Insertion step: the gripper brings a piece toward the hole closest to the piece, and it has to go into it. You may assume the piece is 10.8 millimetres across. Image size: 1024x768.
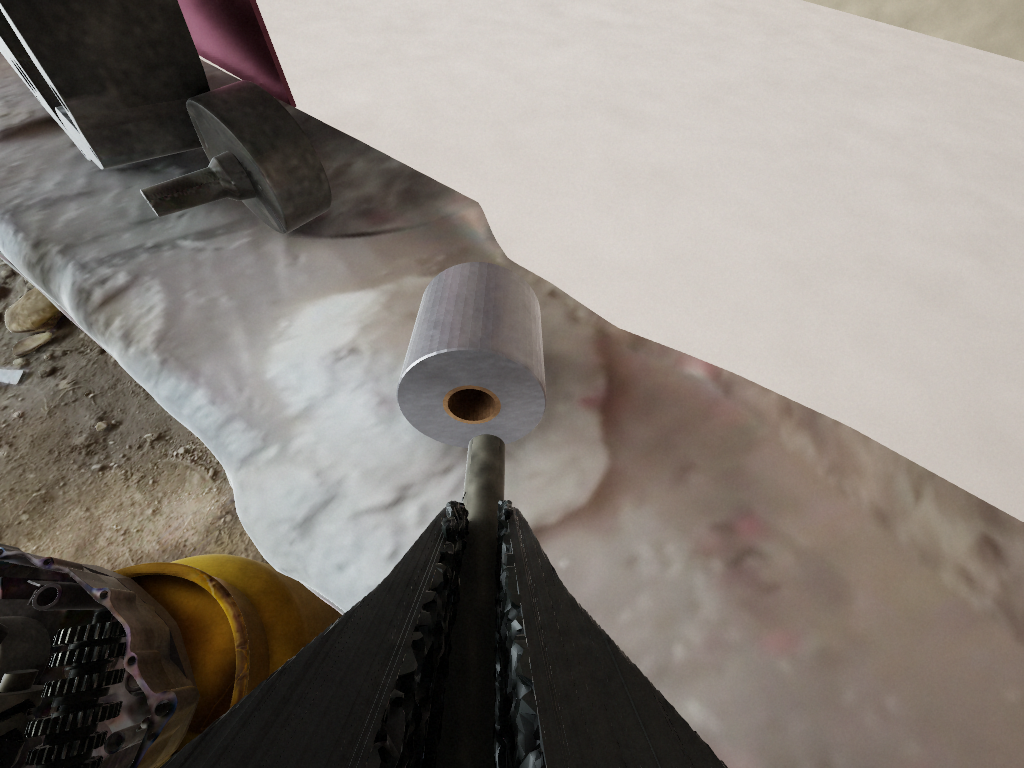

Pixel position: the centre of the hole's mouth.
(471,405)
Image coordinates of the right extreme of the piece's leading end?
(505,446)
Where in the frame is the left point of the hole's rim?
(447,403)
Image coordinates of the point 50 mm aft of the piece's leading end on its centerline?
(474,636)
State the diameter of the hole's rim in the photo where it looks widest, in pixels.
48 px
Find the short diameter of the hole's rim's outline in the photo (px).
32 px
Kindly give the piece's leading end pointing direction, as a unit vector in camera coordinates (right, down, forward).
[0.01, -0.69, 0.73]
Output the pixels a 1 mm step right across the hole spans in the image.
3.2
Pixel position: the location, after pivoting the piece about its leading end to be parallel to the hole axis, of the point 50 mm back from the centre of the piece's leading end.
(475,639)
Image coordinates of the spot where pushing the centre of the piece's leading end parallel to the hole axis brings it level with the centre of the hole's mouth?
(489,407)
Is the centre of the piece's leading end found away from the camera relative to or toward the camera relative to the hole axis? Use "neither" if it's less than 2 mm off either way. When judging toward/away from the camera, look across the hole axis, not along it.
neither
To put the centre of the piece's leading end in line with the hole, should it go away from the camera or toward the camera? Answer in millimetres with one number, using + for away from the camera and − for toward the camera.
-0.5
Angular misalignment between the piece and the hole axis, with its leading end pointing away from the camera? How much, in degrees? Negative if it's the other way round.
2
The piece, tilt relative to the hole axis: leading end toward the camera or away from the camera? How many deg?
Away, 2°
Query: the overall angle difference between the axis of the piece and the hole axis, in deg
2°
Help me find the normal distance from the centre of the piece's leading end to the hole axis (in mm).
5.7 mm
